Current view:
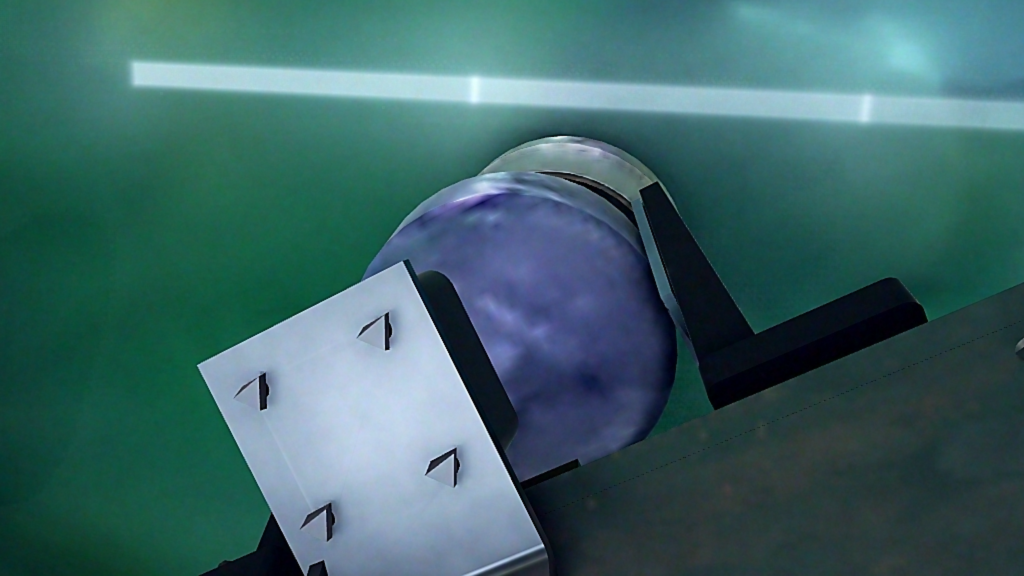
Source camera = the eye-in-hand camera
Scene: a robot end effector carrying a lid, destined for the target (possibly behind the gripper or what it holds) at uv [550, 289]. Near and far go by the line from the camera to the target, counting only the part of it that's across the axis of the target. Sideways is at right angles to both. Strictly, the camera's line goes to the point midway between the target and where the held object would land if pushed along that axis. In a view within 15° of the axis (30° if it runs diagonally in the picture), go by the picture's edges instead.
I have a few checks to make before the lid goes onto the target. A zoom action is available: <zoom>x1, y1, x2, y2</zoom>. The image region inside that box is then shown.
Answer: <zoom>200, 20, 740, 560</zoom>
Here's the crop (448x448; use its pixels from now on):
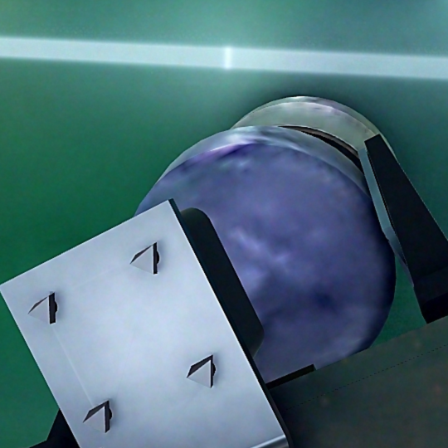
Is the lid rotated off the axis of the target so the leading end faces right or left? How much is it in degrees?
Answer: left, 6 degrees
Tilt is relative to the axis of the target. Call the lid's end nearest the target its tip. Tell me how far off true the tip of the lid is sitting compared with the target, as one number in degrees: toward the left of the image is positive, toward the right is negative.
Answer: 6°
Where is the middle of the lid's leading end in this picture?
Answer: (263, 247)
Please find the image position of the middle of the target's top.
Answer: (291, 223)
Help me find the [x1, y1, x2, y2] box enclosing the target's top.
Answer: [190, 120, 397, 317]
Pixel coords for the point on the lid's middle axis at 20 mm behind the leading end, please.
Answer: (256, 280)
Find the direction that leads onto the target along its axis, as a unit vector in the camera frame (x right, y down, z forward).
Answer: [0.18, -0.32, 0.93]
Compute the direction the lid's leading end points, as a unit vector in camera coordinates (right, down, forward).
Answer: [0.08, -0.34, 0.94]
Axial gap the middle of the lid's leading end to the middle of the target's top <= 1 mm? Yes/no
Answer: no
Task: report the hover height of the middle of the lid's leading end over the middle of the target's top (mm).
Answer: 22 mm
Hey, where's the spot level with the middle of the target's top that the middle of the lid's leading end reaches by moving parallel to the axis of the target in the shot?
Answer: (277, 219)
